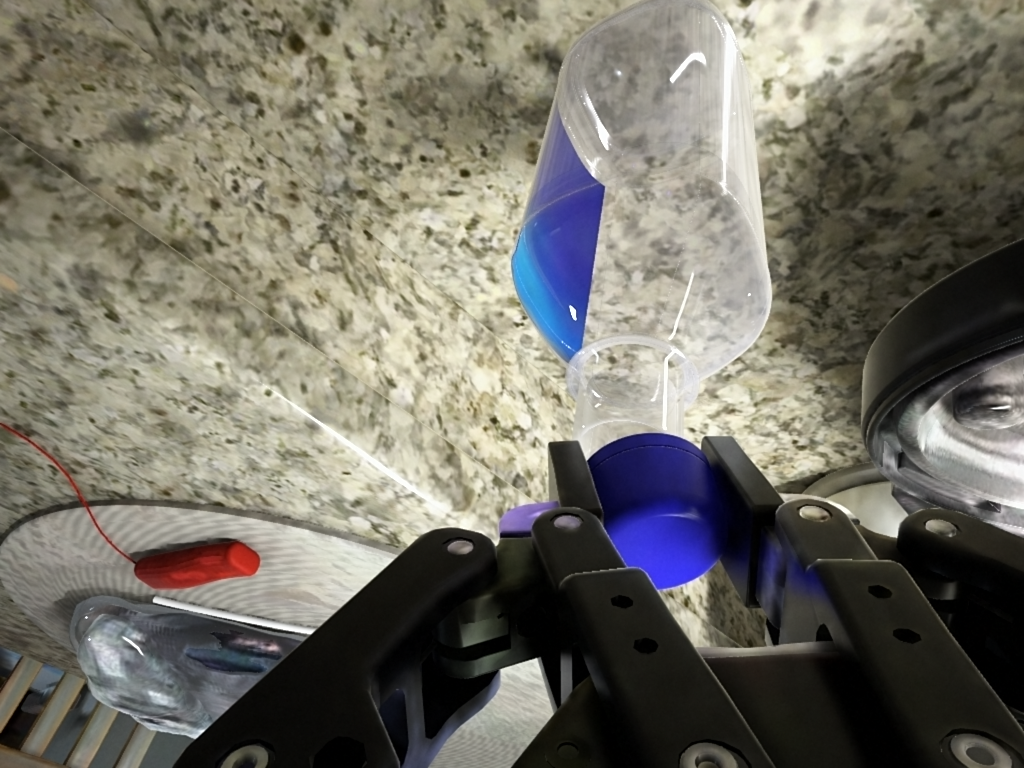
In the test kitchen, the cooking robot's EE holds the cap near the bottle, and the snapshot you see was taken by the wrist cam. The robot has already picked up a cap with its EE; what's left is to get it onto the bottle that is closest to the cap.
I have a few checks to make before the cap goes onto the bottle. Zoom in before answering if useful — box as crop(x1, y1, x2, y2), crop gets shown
crop(480, 360, 780, 660)
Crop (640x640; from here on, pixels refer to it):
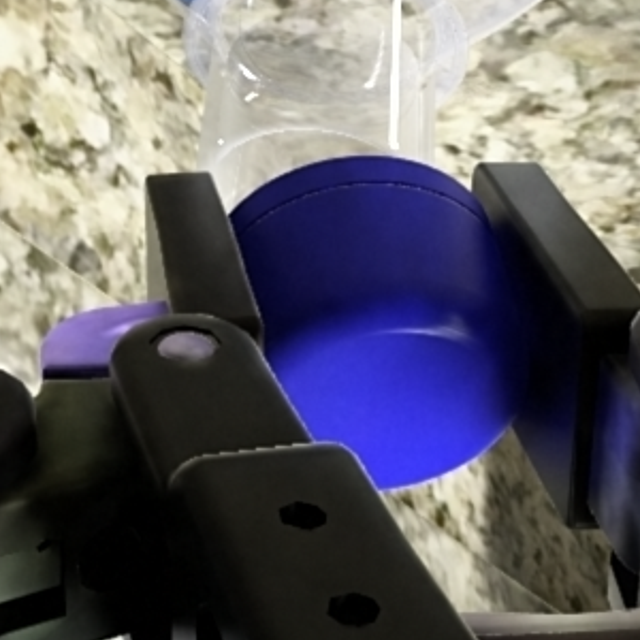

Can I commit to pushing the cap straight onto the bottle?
No. Swing the cap's rear end 12° to the left and 10° away from the viewer, pivoting on its leading end. Shift the cap 4.2 mm to the left and 2.6 mm toward the viewer. Then slide it straight on.
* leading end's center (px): (347, 260)
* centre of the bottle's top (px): (312, 194)
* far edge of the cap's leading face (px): (345, 356)
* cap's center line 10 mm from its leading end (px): (365, 333)
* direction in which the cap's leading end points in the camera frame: [-0.03, -0.61, 0.79]
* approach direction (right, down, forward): [0.17, -0.74, 0.65]
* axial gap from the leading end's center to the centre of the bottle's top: 6.2 mm
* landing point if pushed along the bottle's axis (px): (350, 212)
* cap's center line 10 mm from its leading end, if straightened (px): (343, 343)
